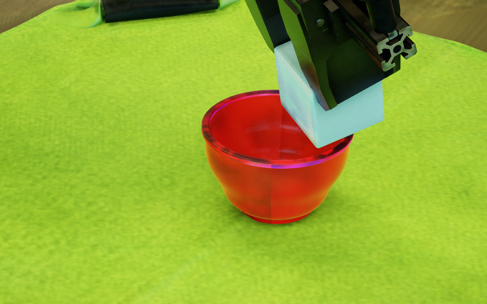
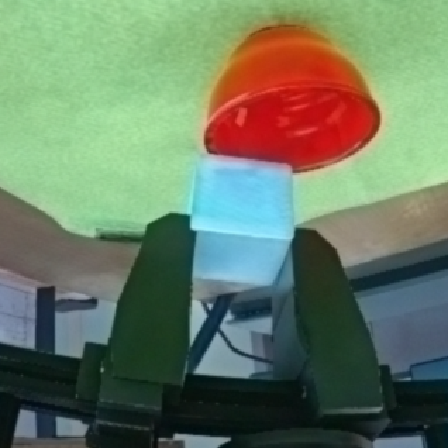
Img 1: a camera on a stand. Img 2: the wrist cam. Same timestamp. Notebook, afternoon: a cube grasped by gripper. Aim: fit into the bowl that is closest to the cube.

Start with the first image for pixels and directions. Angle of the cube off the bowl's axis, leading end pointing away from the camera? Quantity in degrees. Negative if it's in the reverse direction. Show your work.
Leading end at (332, 112)
10 mm back along its center line: (329, 88)
If it were straight, that would be at (334, 83)
The difference has a component of 3.7 px toward the camera
At about 1.54 px/mm, that's 3.7 / 1.54 = 2.4 mm
Its rear end leans asin(2.4 / 10) = 14° that way, so its leading end points away from the camera
Answer: +14
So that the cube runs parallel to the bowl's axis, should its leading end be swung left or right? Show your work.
Leading end at (332, 112)
10 mm back along its center line: (329, 88)
If it were straight, that would be at (334, 83)
The difference has a component of 3.9 px left
At about 3.35 px/mm, that's 3.9 / 3.35 = 1.2 mm
Its rear end leans asin(1.2 / 10) = 7° that way, so its leading end points right
Answer: Left
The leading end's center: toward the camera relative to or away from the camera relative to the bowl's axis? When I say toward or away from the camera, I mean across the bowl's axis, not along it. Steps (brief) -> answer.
The first image: leading end at (332, 112), bowl at (277, 124)
The second image: leading end at (237, 184), bowl at (293, 136)
Let g be the gap along the axis, d the offset away from the first image's camera, and s the offset to the right in the first image
s ≈ 16.5 mm
In the first image it looks 4.2 mm out along the axis: 0.87 g + 0.48 d - 0.01 s = 4.2
In the second image it looks -16.7 mm across the axis (right is positive): 0.67 d - 0.74 s = -16.7
Solving: g = 8.7 mm, d = -6.7 mm
Answer: Toward
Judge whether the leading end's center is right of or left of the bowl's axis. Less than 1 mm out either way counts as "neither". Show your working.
Leading end at (332, 112), bowl at (277, 124)
Gap along the axis ≈ 8.6 mm
Pushed straight in, it lands at (330, 137)
Its miss has a component of 53.7 px right
Scale that way ≈ 3.26 px/mm
Offset = 53.7 / 3.26 = 16.5 mm
Answer: Right
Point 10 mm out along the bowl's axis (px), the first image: (278, 96)
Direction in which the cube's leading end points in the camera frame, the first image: [0.11, 0.72, 0.69]
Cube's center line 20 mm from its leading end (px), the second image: (235, 248)
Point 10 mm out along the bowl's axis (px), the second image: (299, 170)
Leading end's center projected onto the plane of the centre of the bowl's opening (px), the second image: (235, 156)
